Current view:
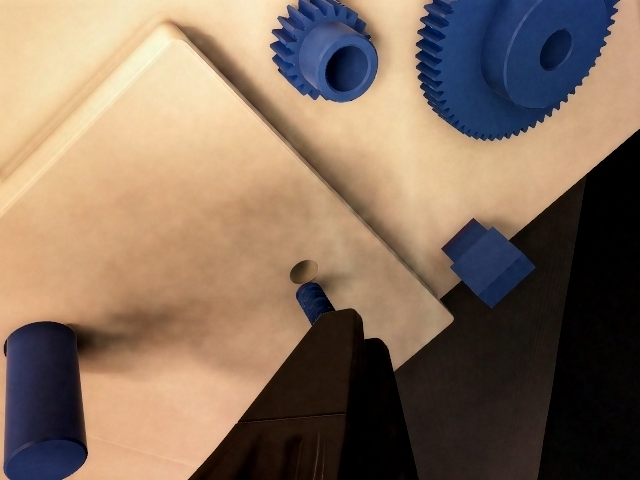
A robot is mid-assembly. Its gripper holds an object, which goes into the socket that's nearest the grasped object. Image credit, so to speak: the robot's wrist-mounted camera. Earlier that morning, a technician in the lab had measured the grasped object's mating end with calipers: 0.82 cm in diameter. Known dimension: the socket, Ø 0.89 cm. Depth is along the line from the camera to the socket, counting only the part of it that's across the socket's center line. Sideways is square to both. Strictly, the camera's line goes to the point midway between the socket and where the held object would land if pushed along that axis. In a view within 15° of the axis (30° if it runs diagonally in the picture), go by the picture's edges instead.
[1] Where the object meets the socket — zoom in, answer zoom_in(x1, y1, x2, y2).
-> zoom_in(250, 240, 350, 340)
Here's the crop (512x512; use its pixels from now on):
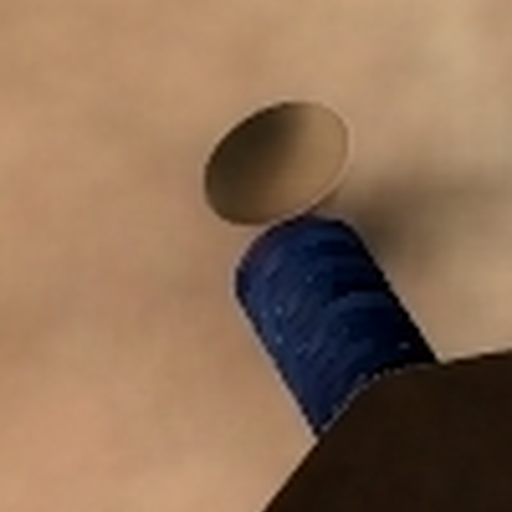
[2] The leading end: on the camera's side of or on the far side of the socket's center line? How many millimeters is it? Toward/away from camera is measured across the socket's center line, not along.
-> far side, 6.3 mm
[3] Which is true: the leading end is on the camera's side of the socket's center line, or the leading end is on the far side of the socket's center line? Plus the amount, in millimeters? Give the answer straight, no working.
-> far side, 6.3 mm
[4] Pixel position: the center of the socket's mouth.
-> [278, 165]
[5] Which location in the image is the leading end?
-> [297, 267]
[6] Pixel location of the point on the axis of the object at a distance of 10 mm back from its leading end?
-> [357, 367]
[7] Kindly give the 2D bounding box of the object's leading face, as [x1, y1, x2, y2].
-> [232, 210, 361, 324]
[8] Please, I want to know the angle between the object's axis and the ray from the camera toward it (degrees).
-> 41.2 degrees
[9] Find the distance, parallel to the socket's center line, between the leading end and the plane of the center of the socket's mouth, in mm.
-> 2.0 mm
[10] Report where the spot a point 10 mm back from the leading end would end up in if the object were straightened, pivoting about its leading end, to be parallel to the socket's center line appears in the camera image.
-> [364, 379]
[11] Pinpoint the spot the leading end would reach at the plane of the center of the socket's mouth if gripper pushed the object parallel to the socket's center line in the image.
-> [285, 247]
